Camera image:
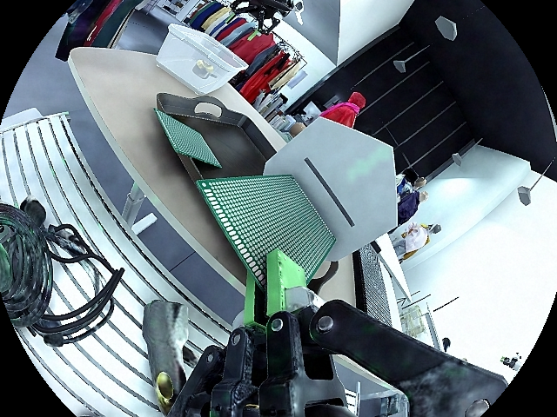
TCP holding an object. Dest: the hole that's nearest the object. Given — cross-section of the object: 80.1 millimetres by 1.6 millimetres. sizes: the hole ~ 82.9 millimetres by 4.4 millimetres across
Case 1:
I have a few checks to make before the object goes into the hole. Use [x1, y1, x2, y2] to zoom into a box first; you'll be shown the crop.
[240, 120, 440, 320]
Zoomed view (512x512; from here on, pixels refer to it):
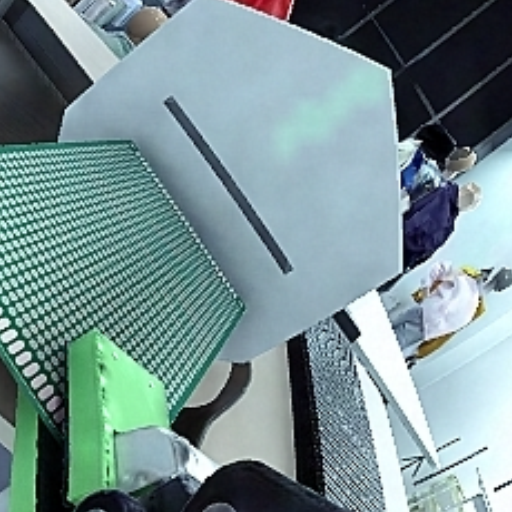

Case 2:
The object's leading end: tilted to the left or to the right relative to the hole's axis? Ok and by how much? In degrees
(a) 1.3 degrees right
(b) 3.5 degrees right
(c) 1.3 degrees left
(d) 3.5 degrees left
b

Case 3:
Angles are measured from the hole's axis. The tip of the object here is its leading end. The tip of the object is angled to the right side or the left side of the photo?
It is angled to the right side.

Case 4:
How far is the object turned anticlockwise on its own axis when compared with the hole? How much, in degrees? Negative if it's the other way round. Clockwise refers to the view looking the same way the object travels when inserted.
+0.7

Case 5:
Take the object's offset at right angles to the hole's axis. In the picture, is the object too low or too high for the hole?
It's too low in the picture.

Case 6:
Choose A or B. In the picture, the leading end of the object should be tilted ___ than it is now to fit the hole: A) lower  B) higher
B

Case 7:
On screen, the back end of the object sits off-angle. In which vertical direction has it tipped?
Up
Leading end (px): (188, 223)
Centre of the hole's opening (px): (230, 184)
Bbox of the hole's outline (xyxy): [162, 95, 294, 275]
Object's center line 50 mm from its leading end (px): (138, 251)
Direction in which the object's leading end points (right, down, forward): [0.46, -0.17, 0.87]
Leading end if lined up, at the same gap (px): (227, 187)
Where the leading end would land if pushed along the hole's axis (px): (192, 220)
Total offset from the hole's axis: 21 mm
